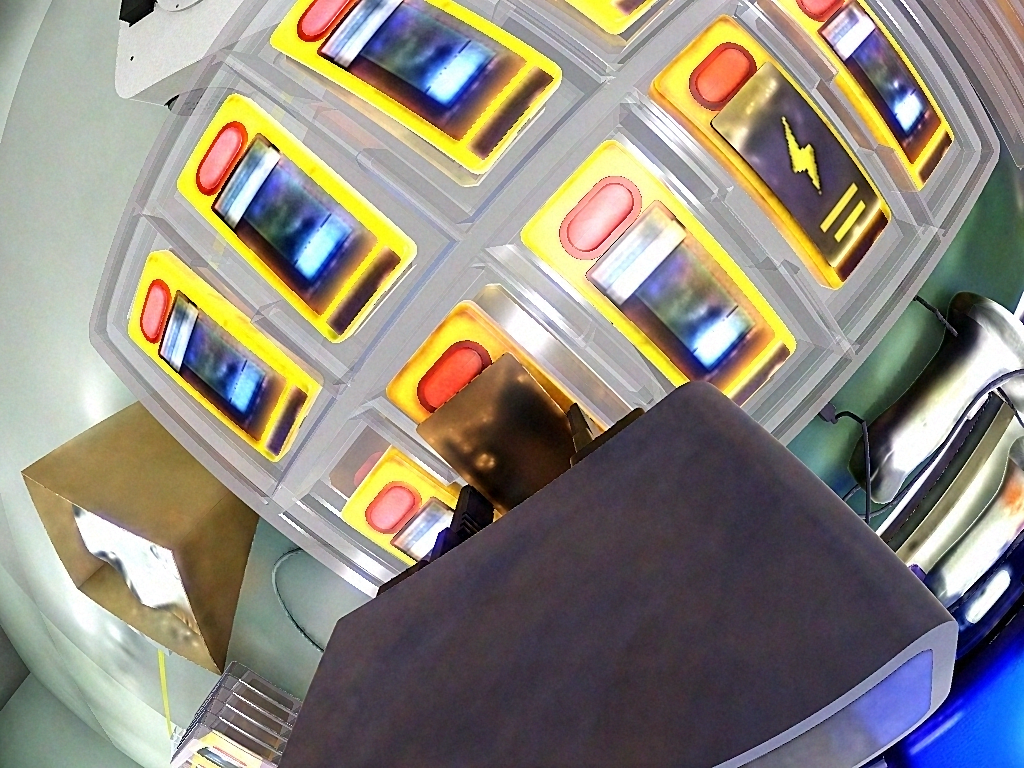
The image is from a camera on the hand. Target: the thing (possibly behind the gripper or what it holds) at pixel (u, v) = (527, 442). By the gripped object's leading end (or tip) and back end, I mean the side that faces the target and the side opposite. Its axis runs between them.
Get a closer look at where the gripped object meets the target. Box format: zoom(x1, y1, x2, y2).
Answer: zoom(250, 190, 720, 660)
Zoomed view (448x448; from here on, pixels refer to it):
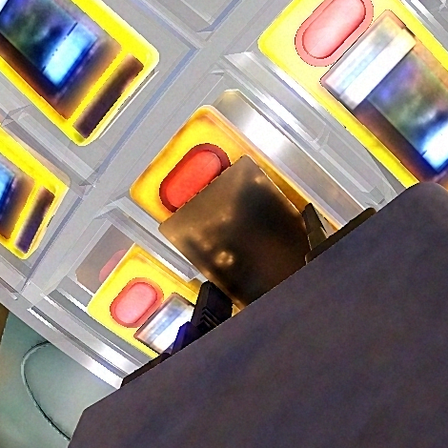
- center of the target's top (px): [264, 241]
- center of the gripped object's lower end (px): [263, 258]
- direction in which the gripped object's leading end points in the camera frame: [0.03, -0.34, 0.94]
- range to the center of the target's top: 20.4 cm
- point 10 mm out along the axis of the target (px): [263, 251]
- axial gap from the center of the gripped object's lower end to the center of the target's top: 8.6 mm
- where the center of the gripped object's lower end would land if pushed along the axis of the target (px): [263, 249]

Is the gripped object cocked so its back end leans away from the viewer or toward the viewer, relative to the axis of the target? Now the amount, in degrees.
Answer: 0°

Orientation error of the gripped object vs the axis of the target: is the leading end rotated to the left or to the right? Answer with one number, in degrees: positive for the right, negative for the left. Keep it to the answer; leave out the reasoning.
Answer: -1

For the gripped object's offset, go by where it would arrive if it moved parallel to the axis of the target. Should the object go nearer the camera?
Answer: Yes

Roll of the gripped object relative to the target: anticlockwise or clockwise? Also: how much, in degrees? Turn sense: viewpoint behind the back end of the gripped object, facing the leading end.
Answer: clockwise, 7°

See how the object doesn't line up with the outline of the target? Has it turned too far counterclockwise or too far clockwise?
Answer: clockwise
